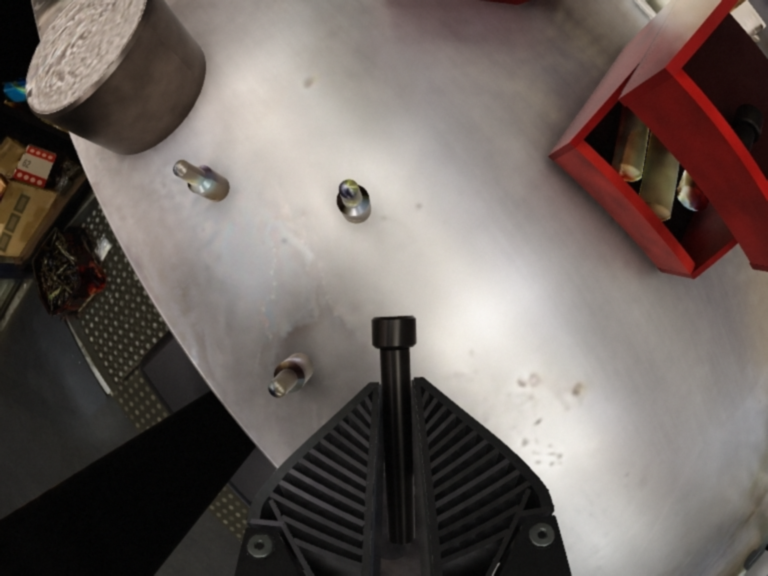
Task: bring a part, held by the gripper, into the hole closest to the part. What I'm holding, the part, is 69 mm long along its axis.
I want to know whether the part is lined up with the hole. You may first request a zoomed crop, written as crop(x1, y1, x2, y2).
crop(320, 446, 450, 576)
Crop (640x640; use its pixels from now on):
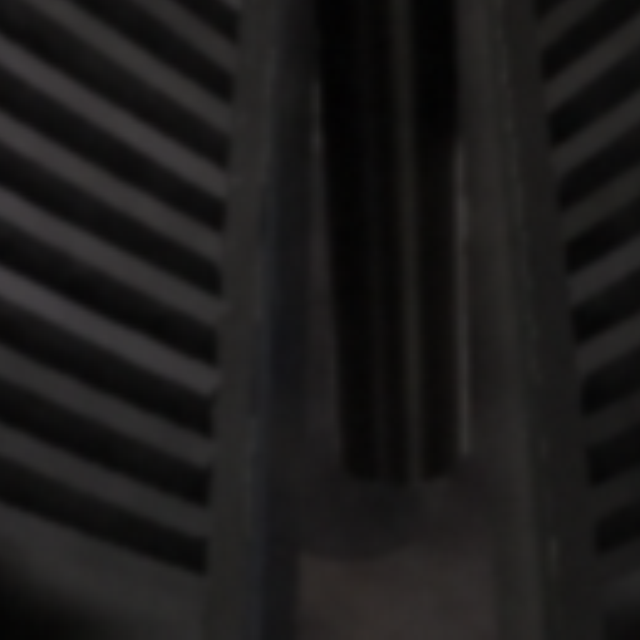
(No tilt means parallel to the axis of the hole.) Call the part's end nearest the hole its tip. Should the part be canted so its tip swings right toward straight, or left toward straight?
Left
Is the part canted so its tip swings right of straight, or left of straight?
Right
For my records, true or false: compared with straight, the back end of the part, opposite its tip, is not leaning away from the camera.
False
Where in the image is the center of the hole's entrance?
[347, 476]
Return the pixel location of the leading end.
[401, 455]
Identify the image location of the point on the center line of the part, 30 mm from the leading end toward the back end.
[387, 36]
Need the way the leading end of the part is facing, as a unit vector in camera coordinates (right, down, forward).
[0.04, 1.00, -0.06]
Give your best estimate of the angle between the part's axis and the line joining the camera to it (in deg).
55 degrees
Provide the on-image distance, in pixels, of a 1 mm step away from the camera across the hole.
12.7
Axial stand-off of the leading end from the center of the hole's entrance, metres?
0.0035 m
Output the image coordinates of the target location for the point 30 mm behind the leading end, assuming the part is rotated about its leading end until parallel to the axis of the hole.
[427, 174]
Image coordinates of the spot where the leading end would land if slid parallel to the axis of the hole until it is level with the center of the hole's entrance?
[398, 480]
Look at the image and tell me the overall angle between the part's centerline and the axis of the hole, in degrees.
25 degrees
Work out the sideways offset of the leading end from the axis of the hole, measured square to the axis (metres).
0.0033 m
